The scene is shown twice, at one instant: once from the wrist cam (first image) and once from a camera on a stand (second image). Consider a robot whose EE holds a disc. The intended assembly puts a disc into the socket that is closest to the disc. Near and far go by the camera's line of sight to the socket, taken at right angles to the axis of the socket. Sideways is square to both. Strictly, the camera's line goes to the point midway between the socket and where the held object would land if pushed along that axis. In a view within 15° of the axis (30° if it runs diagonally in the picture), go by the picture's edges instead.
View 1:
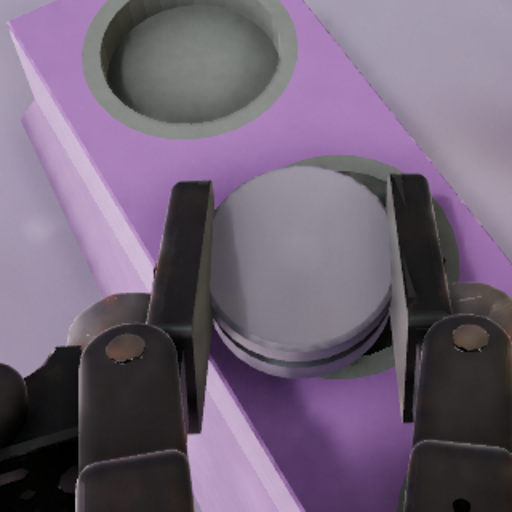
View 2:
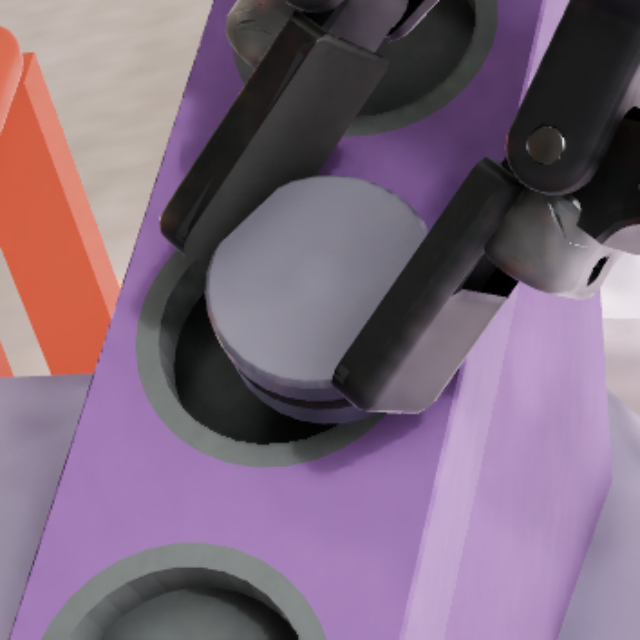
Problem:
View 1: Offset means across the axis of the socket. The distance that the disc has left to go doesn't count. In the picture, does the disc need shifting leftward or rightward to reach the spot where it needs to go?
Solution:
It needs shifting rightward.
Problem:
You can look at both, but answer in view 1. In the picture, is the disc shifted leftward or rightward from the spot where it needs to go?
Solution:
It's shifted leftward.
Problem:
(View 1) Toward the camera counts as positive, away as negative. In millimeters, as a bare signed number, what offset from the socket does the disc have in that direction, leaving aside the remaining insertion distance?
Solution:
7
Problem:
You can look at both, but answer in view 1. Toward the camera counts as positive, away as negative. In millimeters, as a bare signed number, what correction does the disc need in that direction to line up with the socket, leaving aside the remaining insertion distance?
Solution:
-7
